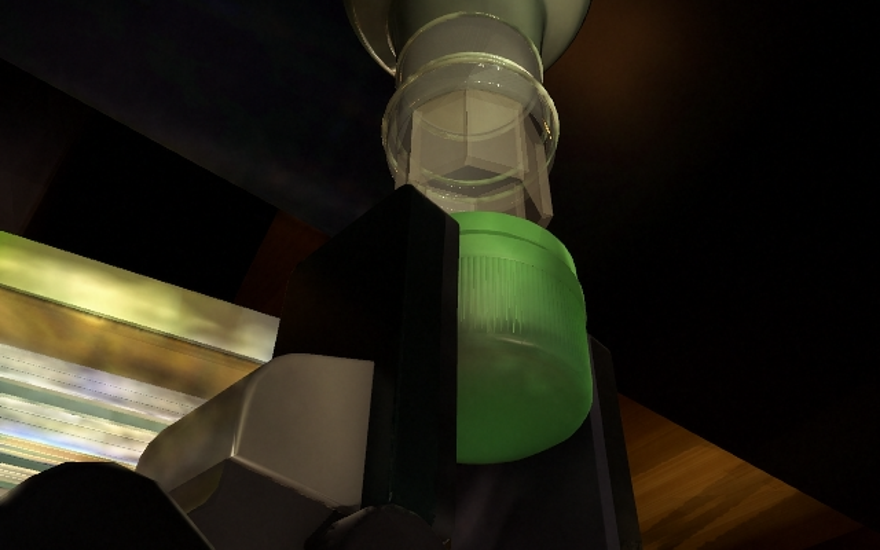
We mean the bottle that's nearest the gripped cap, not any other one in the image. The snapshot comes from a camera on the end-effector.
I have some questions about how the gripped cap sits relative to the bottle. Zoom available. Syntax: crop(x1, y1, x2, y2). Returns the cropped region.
crop(290, 70, 680, 460)
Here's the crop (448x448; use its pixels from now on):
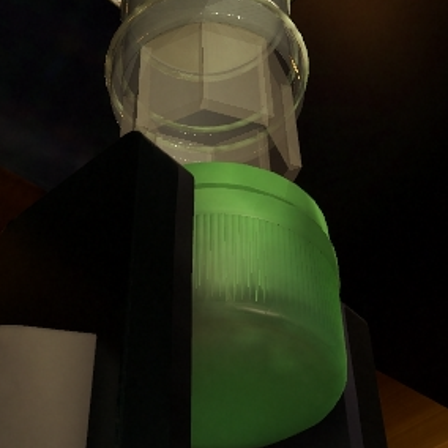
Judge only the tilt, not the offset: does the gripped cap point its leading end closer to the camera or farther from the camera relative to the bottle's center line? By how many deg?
Closer, 1.1 deg
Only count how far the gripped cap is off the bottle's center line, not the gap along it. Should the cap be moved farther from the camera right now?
No
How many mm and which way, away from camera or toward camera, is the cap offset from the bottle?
3.1 mm away from the camera.
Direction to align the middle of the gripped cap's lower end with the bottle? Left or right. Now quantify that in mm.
Left, 0.3 mm
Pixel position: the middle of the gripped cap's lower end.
(212, 245)
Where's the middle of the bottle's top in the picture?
(208, 171)
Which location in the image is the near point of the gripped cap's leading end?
(210, 159)
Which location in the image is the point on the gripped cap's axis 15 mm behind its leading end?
(214, 359)
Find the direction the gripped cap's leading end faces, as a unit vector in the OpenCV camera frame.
[0.02, -0.74, 0.68]
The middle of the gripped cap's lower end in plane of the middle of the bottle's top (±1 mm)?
No
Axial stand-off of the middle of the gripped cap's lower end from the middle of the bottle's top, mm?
8.5 mm
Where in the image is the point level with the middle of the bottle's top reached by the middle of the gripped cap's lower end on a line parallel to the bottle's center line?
(211, 191)
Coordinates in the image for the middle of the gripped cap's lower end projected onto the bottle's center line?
(209, 225)
